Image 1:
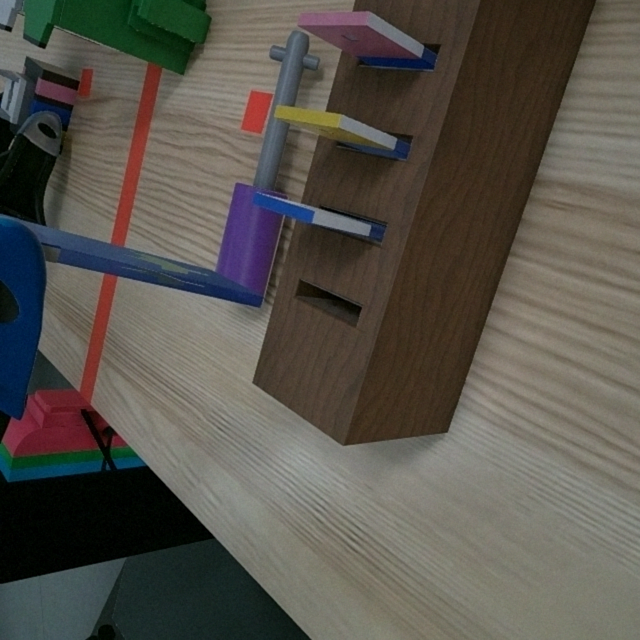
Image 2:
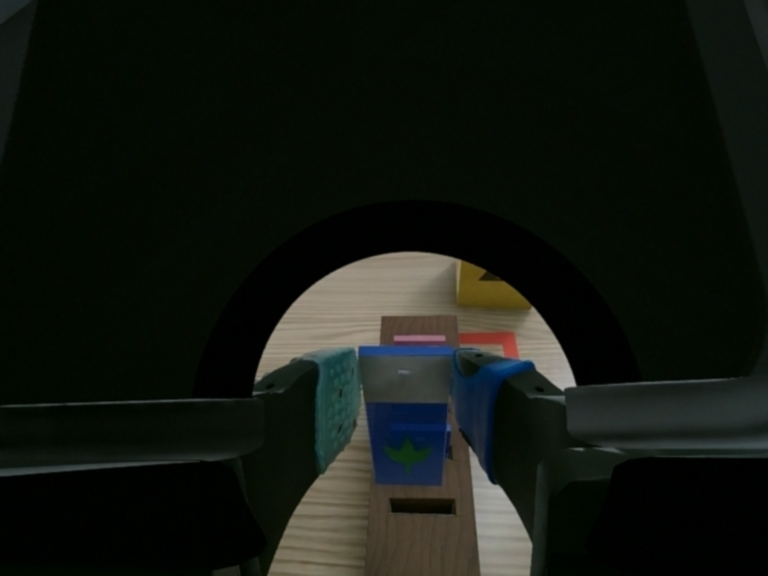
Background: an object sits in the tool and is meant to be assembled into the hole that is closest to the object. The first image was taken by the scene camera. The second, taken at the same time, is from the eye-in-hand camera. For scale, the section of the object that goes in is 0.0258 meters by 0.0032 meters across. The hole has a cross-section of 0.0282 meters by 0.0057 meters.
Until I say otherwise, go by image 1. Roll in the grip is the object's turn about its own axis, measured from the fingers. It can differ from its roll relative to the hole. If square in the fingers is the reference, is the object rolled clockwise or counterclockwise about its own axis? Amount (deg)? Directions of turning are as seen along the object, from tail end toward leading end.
Clockwise, 1 deg
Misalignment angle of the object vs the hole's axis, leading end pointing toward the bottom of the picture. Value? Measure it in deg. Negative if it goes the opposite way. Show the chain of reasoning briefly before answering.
Leading end at [234, 288]
50 mm back along its center line: [54, 244]
If it were straight, that would be at [48, 266]
The difference has a component of 22.8 px toward the top of the picture
At about 4.66 px/mm, that's 22.8 / 4.66 = 4.9 mm
Its tail end leans asin(4.9 / 50) = 6° that way, so its leading end points toward the bottom of the picture
Final answer: 6
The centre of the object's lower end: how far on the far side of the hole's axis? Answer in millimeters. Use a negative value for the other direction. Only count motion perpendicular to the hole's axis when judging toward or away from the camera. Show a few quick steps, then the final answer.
Image 1: leading end at [234, 288], hole at [325, 300]
Image 2: leading end at [408, 481], hole at [421, 506]
Let g be the gap along the axis, d the offset away from image 1's camera, and s the offset downward in image 1
s ≈ -0.7 mm
In image 1 it looks 25.0 mm out along the axis: 0.71 g + 0.71 d = 25.0
In image 2 it looks -4.9 mm across the axis (right is positive): -0.97 d + 0.24 s = -4.9
Solving: g = 30.3 mm, d = 4.9 mm
Final answer: 4.9
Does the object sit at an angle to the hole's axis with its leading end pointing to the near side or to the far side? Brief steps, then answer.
Leading end at [234, 288]
50 mm back along its center line: [54, 244]
If it were straight, that would be at [48, 266]
The difference has a component of 2.8 px to the near side
At about 1.79 px/mm, that's 2.8 / 1.79 = 1.6 mm
Its tail end leans asin(1.6 / 50) = 2° that way, so its leading end points to the far side
Final answer: Far side
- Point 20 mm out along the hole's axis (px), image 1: [275, 295]
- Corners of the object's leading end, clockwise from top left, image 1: [211, 269], [264, 296], [260, 308], [207, 280]
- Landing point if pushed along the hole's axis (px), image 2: [410, 507]
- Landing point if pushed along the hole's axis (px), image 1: [314, 297]
